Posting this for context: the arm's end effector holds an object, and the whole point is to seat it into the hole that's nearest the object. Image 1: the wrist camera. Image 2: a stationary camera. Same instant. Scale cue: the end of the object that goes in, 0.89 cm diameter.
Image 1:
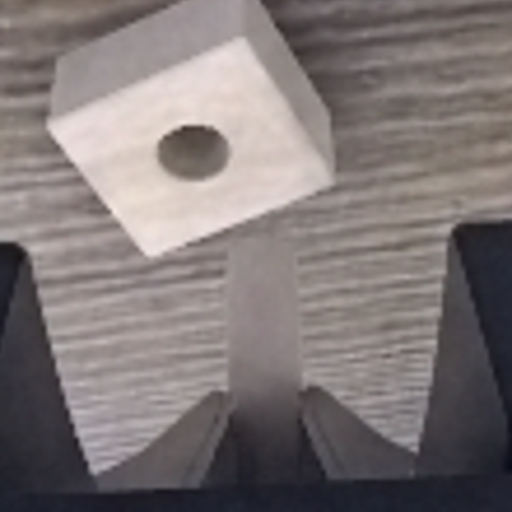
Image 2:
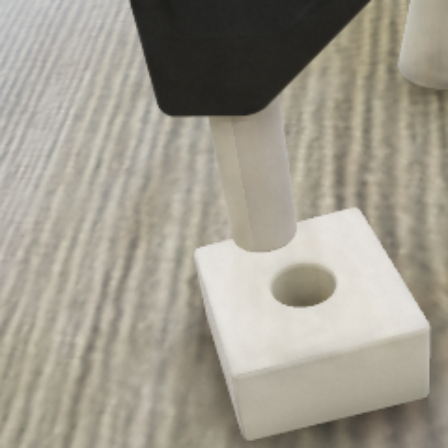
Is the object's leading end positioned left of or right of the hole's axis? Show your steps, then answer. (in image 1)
Leading end at (261, 255), hole at (194, 155)
Gap along the axis ≈ 16.4 mm
Pushed straight in, it lands at (256, 166)
Its miss has a component of 62.3 px right
Scale that way ≈ 7.35 px/mm
Offset = 62.3 / 7.35 = 8.5 mm
Answer: Right
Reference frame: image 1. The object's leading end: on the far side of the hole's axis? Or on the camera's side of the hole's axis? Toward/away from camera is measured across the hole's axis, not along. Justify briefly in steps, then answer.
Image 1: leading end at (261, 255), hole at (194, 155)
Image 2: leading end at (264, 234), hole at (303, 283)
Let g be the gap along the axis, d the offset away from image 1's camera, and s the offset to the right in image 1
s ≈ 8.5 mm
In image 1 it looks 12.5 mm out along the axis: 0.66 g + 0.75 d - 0.03 s = 12.5
In image 2 it looks -4.4 mm across the axis (right is positive): -0.97 d - 0.25 s = -4.4
Solving: g = 16.7 mm, d = 2.3 mm
Answer: Far side
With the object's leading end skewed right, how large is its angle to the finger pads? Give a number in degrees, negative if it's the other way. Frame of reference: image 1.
0
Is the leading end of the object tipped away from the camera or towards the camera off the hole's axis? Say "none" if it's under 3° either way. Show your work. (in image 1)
If it were straight, the object would be seen about 46° from end-on
It's seen about 47° from end-on
Its tail end leans 47 - 46 = 1° away from the camera, so its leading end points towards the camera
Answer: none
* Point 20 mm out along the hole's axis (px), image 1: (193, 265)
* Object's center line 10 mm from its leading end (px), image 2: (255, 173)
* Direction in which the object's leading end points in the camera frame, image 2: [0.23, 0.74, 0.63]
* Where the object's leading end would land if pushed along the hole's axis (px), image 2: (276, 320)
